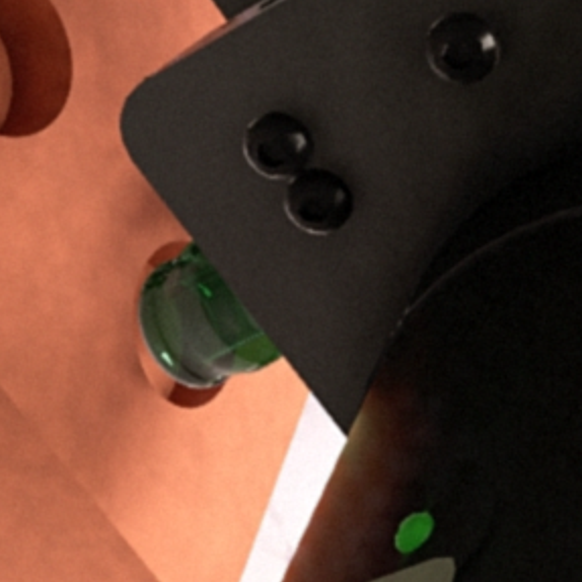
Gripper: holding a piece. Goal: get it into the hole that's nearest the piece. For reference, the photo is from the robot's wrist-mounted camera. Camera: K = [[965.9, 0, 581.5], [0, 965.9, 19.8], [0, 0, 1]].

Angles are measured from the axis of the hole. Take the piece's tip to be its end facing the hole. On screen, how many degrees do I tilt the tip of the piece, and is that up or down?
13°, up
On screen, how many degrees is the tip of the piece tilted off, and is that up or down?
13°, down
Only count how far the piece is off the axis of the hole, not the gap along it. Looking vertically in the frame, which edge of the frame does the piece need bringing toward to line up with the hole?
The top edge
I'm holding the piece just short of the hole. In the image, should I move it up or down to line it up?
up
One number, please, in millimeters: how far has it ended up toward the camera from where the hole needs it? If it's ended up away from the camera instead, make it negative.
+10.0 mm
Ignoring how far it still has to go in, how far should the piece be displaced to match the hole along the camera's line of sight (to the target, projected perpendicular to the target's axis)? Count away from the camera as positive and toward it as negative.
+10.0 mm
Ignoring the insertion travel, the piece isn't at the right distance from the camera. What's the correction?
Move it farther from the camera.
